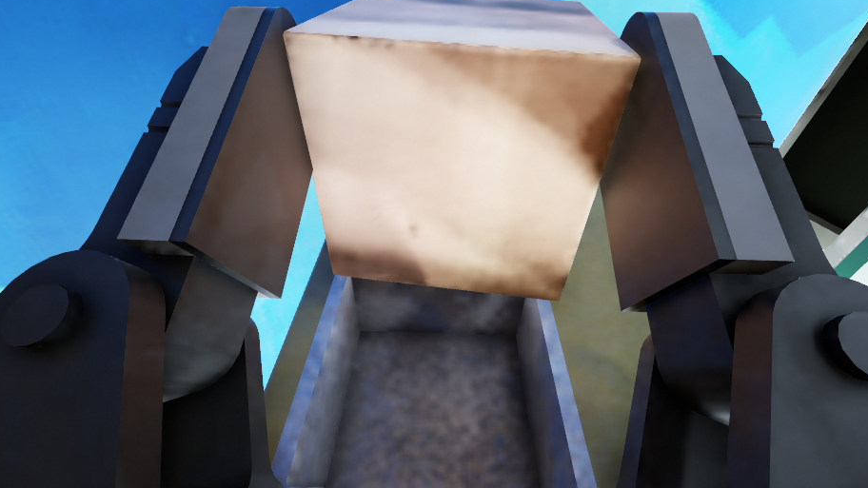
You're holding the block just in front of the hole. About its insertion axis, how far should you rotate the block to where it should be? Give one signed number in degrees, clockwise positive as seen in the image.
-6°
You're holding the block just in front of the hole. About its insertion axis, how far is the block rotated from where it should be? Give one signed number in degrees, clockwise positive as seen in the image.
+6°
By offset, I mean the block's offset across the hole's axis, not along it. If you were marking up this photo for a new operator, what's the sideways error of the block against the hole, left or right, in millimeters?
Right, 3 mm
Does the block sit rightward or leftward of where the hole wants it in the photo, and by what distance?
Rightward, 3 mm
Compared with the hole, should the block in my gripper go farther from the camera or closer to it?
It should go closer to the camera.
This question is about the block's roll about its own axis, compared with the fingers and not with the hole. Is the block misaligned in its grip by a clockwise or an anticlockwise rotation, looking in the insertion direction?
Clockwise
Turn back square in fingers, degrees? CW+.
-4°
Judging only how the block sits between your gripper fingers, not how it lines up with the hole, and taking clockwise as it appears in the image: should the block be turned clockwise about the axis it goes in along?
No
